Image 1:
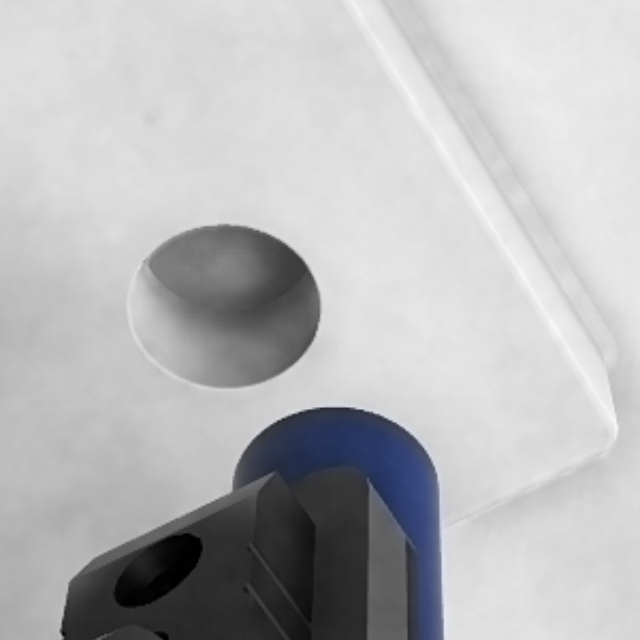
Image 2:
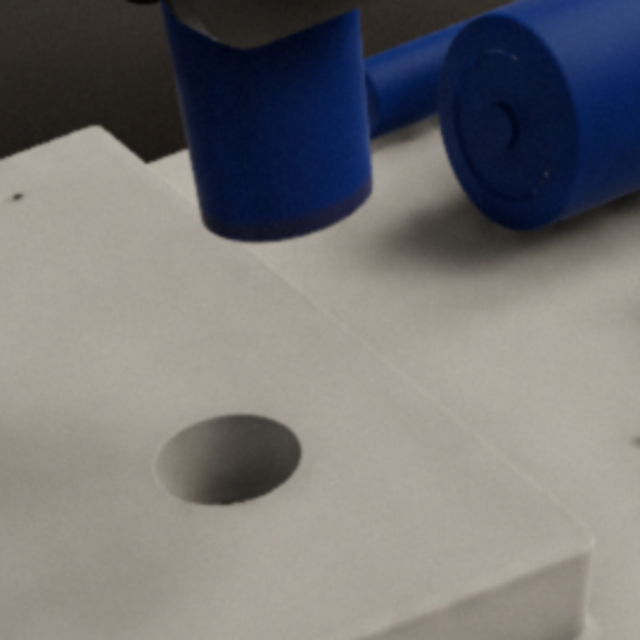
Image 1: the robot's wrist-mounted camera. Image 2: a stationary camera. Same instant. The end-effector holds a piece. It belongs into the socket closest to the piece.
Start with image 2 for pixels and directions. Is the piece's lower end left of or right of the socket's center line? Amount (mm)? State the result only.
9.6 mm right
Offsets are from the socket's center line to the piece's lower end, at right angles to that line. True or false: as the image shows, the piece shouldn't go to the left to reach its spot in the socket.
False
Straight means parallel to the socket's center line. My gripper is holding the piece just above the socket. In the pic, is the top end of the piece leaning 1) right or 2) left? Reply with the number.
2
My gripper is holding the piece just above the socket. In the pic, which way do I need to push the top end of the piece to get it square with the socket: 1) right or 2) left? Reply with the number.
1
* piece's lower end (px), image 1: [335, 489]
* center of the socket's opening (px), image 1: [224, 308]
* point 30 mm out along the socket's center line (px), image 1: [214, 506]
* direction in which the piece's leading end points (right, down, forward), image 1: [-0.01, -0.52, 0.85]
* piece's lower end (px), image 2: [285, 204]
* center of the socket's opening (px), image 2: [225, 457]
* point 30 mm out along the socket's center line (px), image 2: [186, 225]
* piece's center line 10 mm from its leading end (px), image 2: [271, 104]
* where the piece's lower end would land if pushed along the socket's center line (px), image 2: [310, 444]
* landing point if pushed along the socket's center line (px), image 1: [331, 293]
